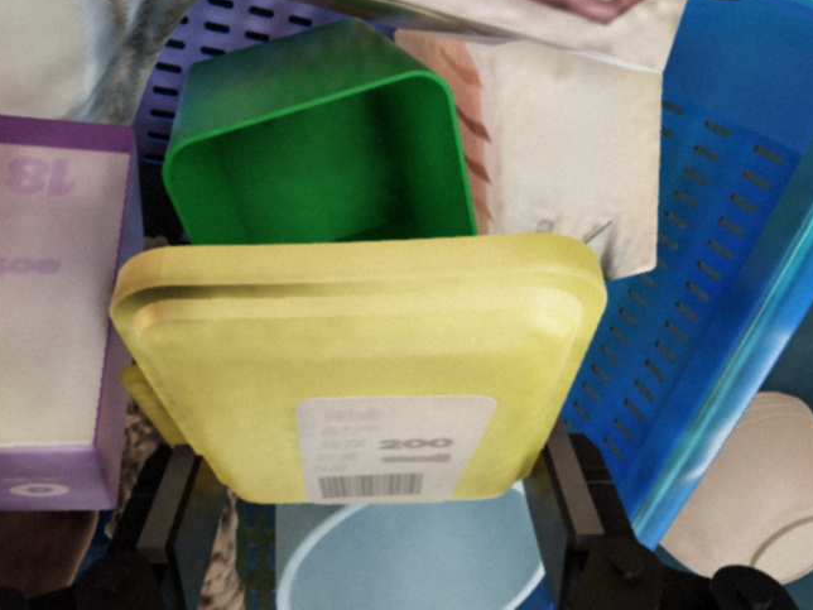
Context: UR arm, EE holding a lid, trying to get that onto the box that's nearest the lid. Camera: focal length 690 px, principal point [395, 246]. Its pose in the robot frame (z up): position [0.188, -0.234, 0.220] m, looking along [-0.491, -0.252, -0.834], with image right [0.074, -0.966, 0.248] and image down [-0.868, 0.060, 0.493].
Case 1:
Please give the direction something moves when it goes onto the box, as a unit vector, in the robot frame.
[0.00, 0.00, -1.00]
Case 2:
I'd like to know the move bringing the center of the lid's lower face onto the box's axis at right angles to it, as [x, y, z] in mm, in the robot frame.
[-0.7, -9.1, 0.0]
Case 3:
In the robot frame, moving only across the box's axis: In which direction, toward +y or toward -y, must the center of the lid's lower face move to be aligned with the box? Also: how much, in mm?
9.1 mm -y
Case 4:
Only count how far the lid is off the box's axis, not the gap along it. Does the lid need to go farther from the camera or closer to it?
Farther from the camera, by 3.4 mm.
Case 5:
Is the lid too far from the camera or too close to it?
Too close to the camera, by 3.4 mm.
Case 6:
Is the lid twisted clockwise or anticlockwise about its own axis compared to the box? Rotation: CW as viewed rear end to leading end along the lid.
Clockwise
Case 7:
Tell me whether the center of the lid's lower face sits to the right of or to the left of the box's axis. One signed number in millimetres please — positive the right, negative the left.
-8.5
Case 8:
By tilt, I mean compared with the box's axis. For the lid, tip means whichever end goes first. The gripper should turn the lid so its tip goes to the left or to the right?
So the tip goes to the left.
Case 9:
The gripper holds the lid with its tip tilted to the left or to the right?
The tip is tilted to the right.
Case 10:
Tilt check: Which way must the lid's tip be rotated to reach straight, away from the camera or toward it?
The tip must be rotated 20° away from the camera.
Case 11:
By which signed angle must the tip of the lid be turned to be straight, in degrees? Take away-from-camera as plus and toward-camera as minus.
+20°
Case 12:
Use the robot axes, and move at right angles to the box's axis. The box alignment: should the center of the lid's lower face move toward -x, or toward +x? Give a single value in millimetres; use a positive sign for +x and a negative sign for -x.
-0.7
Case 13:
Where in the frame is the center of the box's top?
[348, 260]
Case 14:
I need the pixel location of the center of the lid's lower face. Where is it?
[347, 383]
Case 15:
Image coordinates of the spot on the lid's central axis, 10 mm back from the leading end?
[346, 435]
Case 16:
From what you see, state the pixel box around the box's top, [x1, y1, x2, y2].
[145, 57, 497, 421]
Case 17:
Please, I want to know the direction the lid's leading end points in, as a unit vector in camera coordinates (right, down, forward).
[-0.01, -0.80, 0.60]
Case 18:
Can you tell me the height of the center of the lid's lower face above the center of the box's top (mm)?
45.2
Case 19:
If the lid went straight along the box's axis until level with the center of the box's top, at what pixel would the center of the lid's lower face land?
[312, 260]
